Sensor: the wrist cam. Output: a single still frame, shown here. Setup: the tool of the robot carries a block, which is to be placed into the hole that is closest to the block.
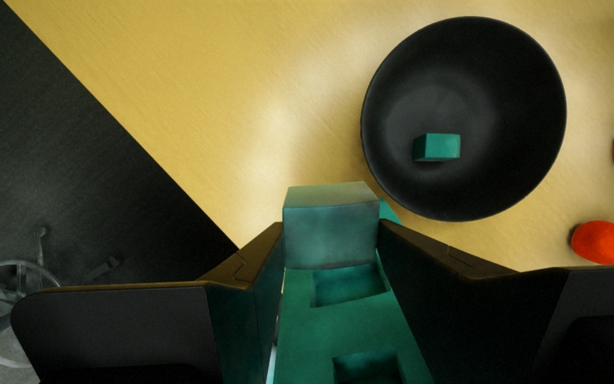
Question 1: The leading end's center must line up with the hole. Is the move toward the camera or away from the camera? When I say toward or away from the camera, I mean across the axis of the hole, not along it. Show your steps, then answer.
Leading end at (327, 250), hole at (346, 276)
Gap along the axis ≈ 35.4 mm
Pushed straight in, it lands at (341, 305)
Its miss has a component of 26.6 px toward the camera
Scale that way ≈ 1.26 px/mm
Offset = 26.6 / 1.26 = 21.1 mm
=> away

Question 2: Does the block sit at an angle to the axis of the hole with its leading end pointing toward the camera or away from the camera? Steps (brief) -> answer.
If it were straight, the block would be seen about 56° from end-on
It's seen about 59° from end-on
Its back end leans 59 - 56 = 3° away from the camera, so its leading end points toward the camera
=> toward

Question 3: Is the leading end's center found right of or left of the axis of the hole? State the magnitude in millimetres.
left, 6.4 mm

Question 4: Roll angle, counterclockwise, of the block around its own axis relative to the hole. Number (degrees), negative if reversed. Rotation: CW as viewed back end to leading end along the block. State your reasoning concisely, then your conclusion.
Across its leading end, its midline runs from (287, 252) to (367, 248)
Matched to the hole, that would run from (287, 251) to (367, 249)
So it's rolled about 1° counterclockwise
=> 1

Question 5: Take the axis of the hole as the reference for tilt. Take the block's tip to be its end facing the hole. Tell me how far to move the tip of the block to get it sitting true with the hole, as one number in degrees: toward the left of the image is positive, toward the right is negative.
-12°

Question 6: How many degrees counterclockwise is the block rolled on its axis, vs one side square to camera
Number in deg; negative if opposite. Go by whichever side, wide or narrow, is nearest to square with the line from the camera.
5

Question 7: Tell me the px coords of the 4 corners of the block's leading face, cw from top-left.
(289, 236), (360, 233), (376, 268), (286, 272)

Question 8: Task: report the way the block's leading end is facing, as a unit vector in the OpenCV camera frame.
[0.04, 0.95, 0.31]

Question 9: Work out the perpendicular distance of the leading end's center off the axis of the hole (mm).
22.1 mm
